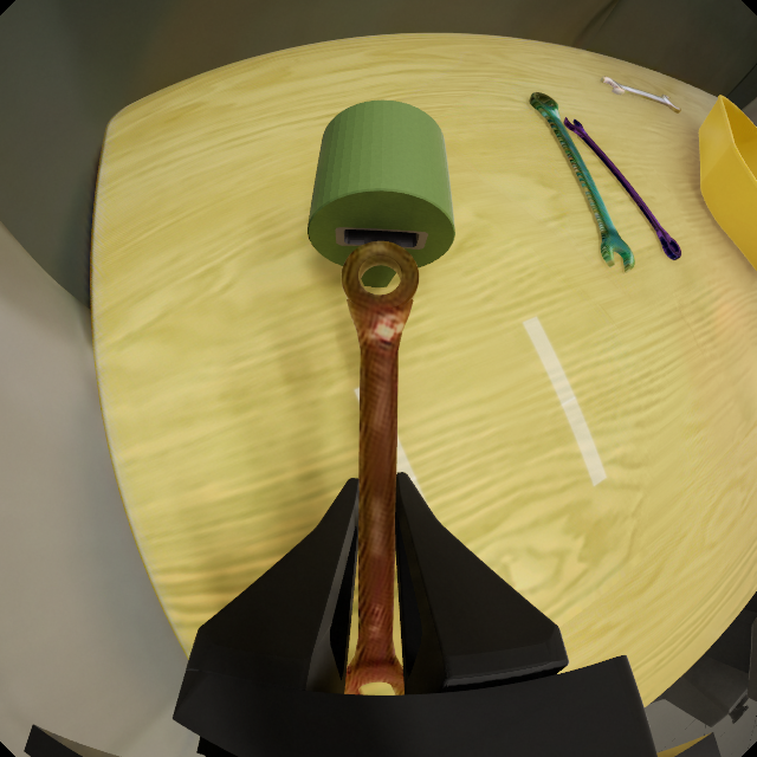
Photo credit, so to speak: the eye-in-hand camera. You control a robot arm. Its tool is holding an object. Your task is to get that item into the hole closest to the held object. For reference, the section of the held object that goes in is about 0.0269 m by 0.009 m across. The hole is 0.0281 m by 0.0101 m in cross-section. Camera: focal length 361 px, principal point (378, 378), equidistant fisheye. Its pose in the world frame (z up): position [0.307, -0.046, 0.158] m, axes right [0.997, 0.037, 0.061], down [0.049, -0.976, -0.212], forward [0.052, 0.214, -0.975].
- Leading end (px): (380, 245)
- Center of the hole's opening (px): (381, 238)
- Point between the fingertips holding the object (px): (377, 488)
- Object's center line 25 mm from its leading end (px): (379, 310)
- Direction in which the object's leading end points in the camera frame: [0.01, -1.00, 0.10]

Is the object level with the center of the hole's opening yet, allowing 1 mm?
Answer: No
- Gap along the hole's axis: 5.7 mm
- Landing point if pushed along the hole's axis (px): (381, 232)
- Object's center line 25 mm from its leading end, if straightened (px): (379, 307)

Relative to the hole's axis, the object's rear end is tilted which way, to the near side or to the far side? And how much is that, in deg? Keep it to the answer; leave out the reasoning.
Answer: 7° to the far side

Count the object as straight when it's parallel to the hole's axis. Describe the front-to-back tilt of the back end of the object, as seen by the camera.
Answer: Leaning away from the camera

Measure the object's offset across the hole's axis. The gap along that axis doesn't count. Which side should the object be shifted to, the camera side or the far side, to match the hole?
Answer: The far side, 3.8 mm.

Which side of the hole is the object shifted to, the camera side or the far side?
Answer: The camera side, 3.8 mm.

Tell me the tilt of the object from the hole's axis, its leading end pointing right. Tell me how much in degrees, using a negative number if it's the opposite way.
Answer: 0

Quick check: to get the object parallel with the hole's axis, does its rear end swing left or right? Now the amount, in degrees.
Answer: 0°

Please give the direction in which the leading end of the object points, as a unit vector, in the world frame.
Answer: [-0.03, 0.99, 0.12]

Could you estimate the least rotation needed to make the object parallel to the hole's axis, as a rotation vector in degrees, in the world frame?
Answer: [-7, 0, -1]

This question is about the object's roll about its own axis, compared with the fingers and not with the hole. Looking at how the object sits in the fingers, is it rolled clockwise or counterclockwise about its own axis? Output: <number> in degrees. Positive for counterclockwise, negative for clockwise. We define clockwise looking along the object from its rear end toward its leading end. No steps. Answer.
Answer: 1

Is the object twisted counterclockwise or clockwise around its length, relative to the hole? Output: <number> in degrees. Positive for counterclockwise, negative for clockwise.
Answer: 4

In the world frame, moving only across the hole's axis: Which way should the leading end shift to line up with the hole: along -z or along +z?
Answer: -z
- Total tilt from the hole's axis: 7°
